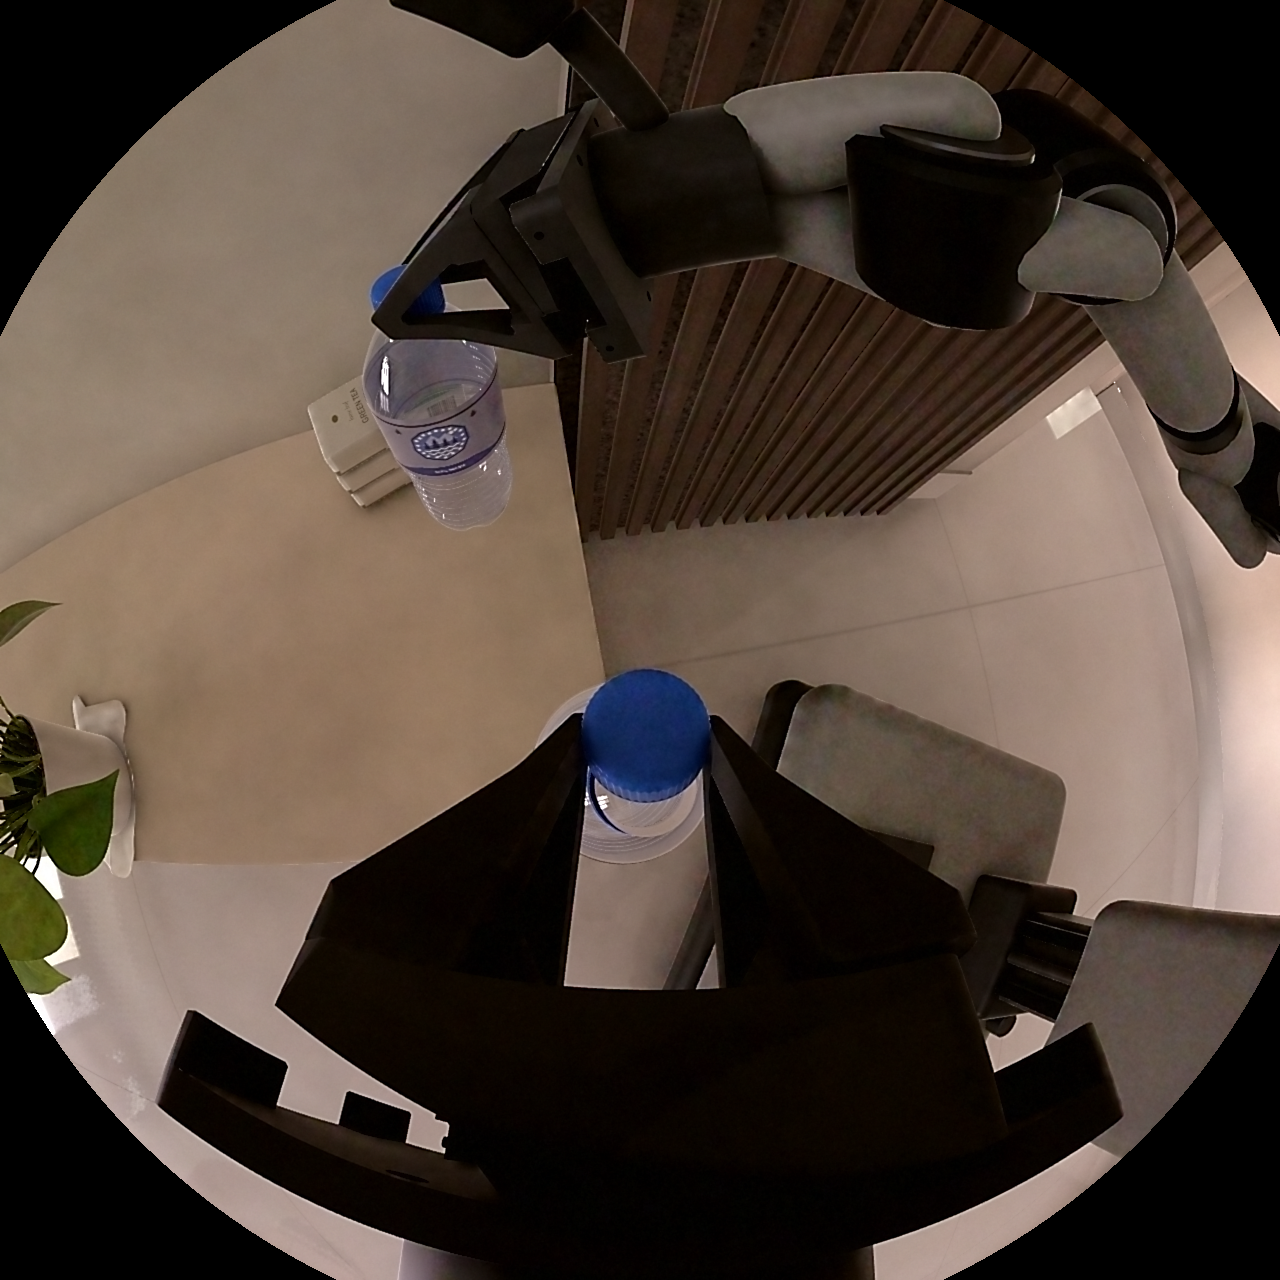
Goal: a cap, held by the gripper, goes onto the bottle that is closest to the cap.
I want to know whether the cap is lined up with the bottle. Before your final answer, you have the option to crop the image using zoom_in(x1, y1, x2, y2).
zoom_in(550, 580, 830, 860)
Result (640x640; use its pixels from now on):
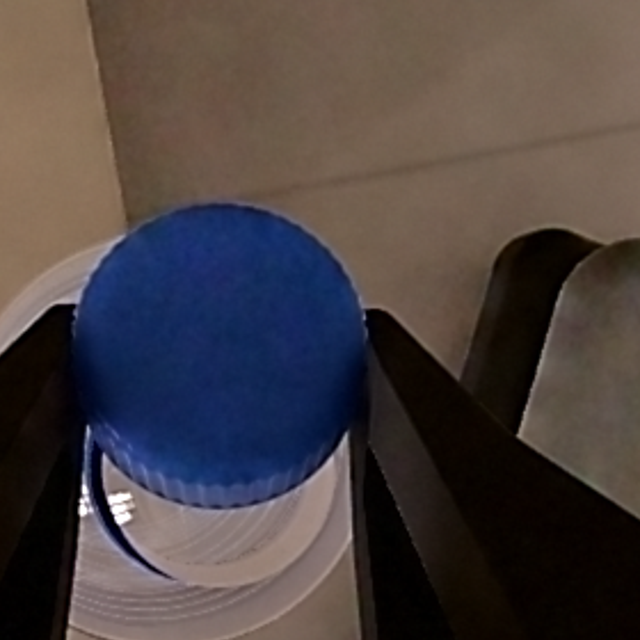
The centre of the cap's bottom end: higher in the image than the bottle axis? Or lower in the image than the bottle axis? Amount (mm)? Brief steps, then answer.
Leading end at (218, 371), bottle at (223, 475)
Gap along the axis ≈ 6.9 mm
Pushed straight on, it lands at (208, 371)
Its miss has a component of 104.8 px up in the image
Scale that way ≈ 8.92 px/mm
Offset = 104.8 / 8.92 = 11.7 mm
=> 11.7 mm higher
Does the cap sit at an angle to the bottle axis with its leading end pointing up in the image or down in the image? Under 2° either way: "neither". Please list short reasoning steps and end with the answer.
Leading end at (218, 371)
10 mm back along its center line: (219, 344)
If it were straight, that would be at (235, 372)
The difference has a component of 27.8 px up in the image
At about 10.32 px/mm, that's 27.8 / 10.32 = 2.7 mm
Its rear end leans asin(2.7 / 10) = 16° that way, so its leading end points down in the image
=> down
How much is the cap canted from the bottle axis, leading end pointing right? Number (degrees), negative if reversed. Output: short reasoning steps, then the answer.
Leading end at (218, 371)
10 mm back along its center line: (219, 344)
If it were straight, that would be at (235, 372)
The difference has a component of 15.0 px left
At about 10.25 px/mm, that's 15.0 / 10.25 = 1.5 mm
Its rear end leans asin(1.5 / 10) = 9° that way, so its leading end points right
=> +9
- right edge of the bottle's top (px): (336, 472)
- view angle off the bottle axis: 11°
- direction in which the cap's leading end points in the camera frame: [0.01, 0.46, 0.89]
